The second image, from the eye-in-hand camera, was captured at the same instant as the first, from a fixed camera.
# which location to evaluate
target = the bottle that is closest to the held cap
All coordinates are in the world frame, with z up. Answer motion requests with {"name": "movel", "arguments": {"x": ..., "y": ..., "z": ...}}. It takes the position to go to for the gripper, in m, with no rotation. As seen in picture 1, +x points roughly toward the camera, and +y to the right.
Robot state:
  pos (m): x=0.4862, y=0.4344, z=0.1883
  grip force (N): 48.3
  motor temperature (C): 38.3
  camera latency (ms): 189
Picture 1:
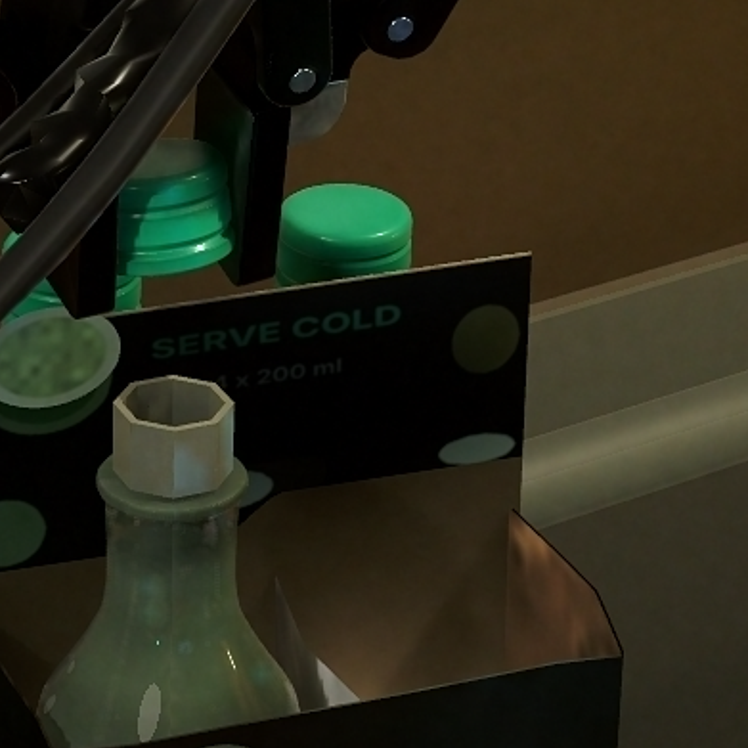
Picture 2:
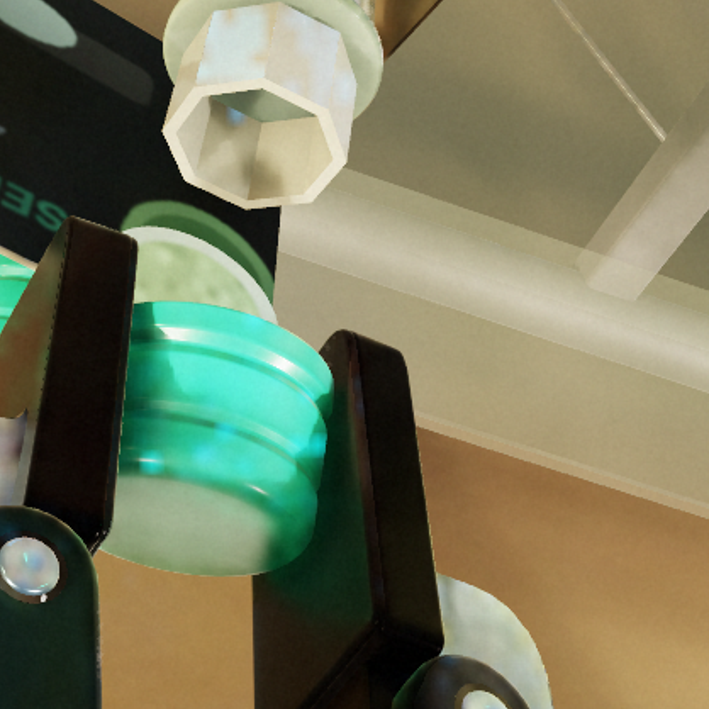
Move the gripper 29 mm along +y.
{"name": "movel", "arguments": {"x": 0.4862, "y": 0.4634, "z": 0.1883}}
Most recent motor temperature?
38.3 C
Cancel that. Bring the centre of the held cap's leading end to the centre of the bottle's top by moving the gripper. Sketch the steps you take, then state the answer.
Now at x=0.4862, y=0.4344, z=0.1883
Move by x=0.0035, y=0.0028, z=-0.0273
x: 0.4862 + 0.0035 = 0.4897
y: 0.4344 + 0.0028 = 0.4372
z: 0.1883 - 0.0273 = 0.1610
Final answer: {"name": "movel", "arguments": {"x": 0.4897, "y": 0.4372, "z": 0.1610}}
